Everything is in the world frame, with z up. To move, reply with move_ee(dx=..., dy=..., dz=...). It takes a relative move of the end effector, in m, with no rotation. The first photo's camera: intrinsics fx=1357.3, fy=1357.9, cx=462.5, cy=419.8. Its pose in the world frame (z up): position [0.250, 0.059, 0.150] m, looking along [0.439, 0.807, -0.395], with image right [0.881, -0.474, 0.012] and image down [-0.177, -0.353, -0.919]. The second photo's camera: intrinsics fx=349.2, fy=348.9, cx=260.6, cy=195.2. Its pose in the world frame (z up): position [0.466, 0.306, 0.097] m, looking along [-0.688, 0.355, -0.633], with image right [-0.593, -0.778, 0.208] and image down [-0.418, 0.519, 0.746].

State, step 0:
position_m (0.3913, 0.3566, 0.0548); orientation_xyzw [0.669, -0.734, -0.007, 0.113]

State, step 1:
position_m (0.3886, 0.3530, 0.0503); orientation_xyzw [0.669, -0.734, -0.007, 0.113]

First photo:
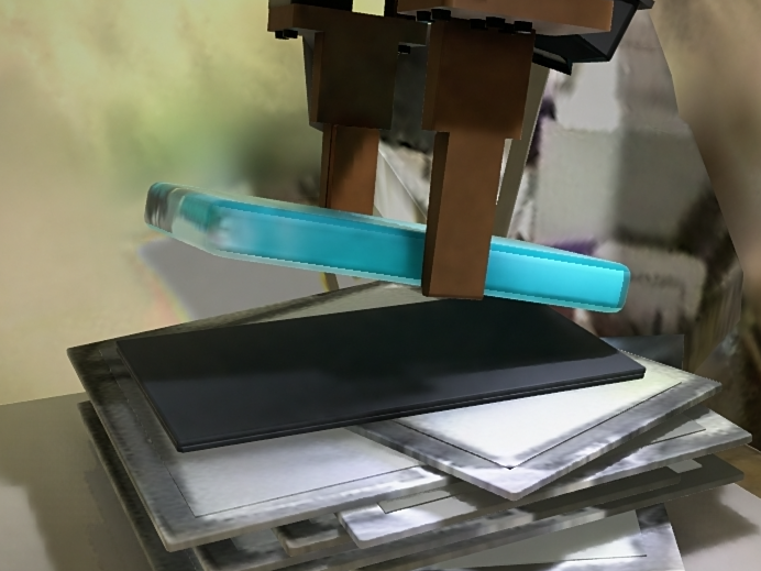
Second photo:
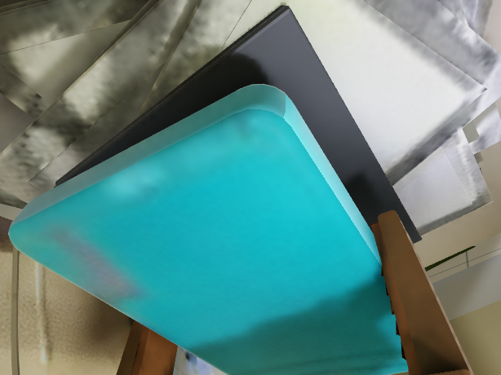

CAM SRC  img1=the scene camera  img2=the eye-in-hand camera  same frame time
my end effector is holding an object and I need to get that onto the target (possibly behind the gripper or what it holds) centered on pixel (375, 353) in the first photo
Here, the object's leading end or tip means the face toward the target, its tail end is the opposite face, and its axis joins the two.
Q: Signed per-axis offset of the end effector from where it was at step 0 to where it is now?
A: (-0.0027, -0.0036, -0.0045)
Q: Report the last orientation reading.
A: [0.669, -0.734, -0.007, 0.113]
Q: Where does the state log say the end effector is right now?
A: (0.3886, 0.3530, 0.0503)
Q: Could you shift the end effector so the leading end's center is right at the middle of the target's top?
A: move_ee(dx=-0.0070, dy=-0.0091, dz=-0.0175)
